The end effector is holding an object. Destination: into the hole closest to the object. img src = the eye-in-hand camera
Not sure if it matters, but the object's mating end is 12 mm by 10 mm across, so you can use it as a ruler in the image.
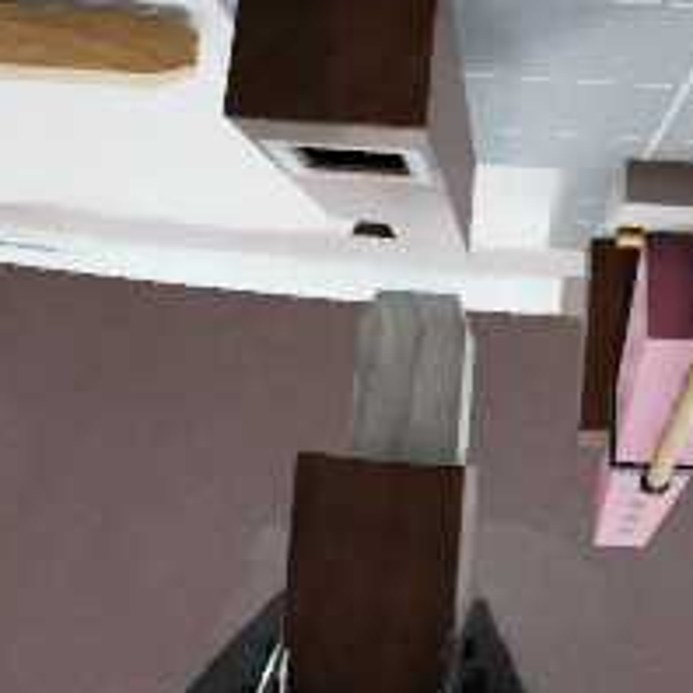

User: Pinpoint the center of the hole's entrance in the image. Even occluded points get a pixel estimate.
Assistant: (350, 163)
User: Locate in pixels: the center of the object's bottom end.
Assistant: (422, 298)
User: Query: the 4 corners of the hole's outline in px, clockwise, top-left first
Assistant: (282, 145), (399, 154), (411, 179), (306, 171)
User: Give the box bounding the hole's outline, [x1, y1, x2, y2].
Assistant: [282, 145, 411, 179]
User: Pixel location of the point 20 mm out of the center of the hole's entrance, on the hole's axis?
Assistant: (332, 360)
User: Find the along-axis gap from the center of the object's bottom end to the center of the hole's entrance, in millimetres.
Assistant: 13 mm
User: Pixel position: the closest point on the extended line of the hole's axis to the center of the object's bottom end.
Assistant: (338, 292)
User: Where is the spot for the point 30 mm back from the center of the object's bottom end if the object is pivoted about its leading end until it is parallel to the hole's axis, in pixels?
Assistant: (399, 599)
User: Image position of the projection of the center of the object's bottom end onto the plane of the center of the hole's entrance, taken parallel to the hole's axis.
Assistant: (432, 167)
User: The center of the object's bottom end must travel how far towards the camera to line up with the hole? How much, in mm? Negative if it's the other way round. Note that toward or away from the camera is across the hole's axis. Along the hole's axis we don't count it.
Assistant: -2
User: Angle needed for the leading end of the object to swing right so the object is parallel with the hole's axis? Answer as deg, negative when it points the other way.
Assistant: 0
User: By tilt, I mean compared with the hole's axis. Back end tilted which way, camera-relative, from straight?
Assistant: Toward the camera.
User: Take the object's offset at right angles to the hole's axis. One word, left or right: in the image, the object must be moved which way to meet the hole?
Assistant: left
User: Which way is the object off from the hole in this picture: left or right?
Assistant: right
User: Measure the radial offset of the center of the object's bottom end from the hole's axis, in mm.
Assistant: 9 mm
